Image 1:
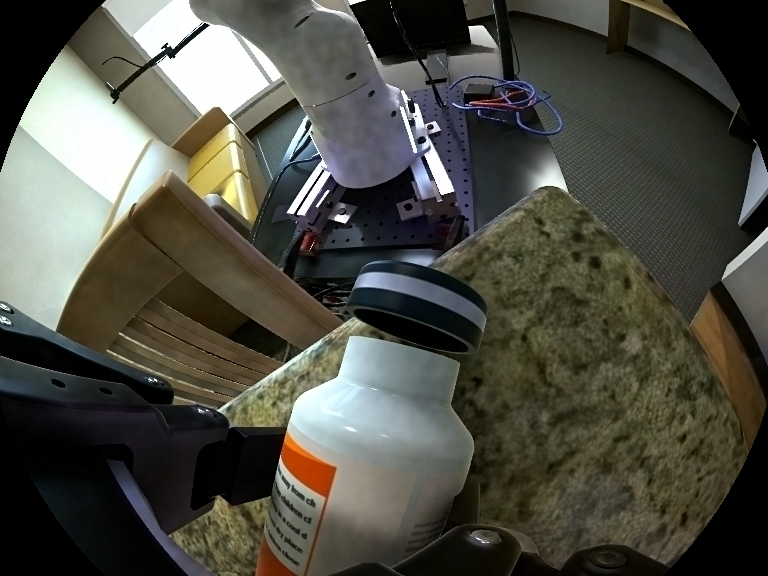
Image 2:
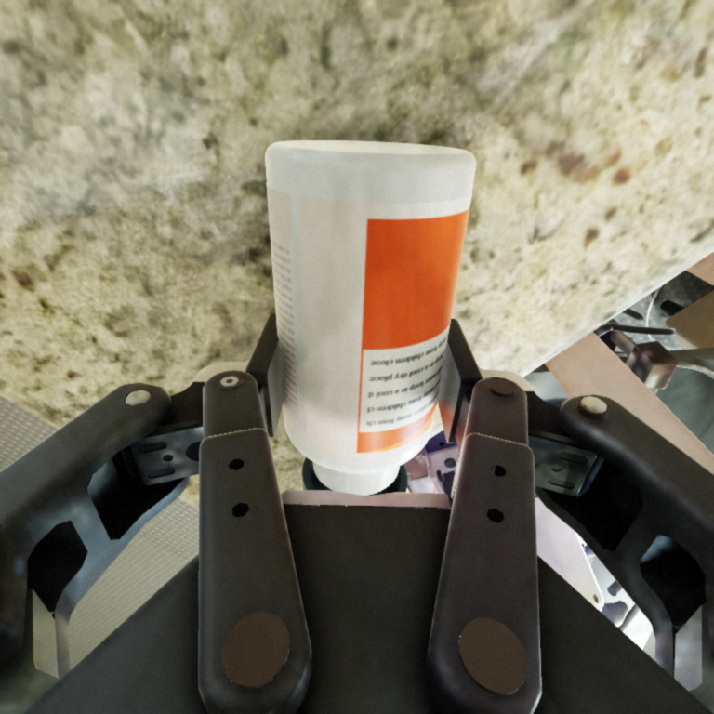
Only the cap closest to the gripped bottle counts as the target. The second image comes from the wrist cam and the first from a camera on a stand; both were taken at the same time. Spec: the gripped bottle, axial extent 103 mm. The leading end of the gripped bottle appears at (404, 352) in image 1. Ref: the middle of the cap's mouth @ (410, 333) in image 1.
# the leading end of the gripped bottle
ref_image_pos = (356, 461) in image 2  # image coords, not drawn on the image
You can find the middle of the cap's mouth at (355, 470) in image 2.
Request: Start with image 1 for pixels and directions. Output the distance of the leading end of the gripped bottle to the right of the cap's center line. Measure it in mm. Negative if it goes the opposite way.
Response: 0
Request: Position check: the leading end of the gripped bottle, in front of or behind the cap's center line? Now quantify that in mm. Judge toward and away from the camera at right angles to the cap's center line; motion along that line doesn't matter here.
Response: In front, 1 mm
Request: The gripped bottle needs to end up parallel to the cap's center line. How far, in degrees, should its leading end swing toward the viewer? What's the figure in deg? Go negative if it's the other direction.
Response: 0.9
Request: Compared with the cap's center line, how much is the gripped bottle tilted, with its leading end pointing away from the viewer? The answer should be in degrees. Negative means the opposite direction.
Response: 0.9
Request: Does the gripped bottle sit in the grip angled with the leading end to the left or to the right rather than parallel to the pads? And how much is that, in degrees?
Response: Right, 0.5°
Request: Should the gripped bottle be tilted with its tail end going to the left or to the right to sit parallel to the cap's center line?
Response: Left
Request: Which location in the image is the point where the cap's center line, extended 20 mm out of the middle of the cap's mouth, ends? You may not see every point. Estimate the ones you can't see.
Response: (386, 399)
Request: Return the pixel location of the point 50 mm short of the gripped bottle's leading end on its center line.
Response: (358, 512)
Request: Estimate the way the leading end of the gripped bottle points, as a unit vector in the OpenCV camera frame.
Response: [0.26, -0.92, 0.31]
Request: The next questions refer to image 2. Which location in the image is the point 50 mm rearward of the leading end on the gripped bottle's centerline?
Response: (361, 341)
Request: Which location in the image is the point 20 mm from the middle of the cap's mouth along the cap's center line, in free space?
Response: (362, 430)
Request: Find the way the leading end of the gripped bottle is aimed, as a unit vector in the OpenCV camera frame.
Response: [-0.04, 0.86, 0.51]
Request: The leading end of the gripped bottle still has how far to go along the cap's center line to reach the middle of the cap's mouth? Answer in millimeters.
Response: 6 mm
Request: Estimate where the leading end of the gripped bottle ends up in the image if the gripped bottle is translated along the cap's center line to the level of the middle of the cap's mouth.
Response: (354, 472)
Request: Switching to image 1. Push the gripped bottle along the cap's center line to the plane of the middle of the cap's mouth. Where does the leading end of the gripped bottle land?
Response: (411, 332)
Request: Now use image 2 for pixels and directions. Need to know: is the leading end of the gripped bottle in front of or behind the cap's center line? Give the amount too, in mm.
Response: In front, 1 mm
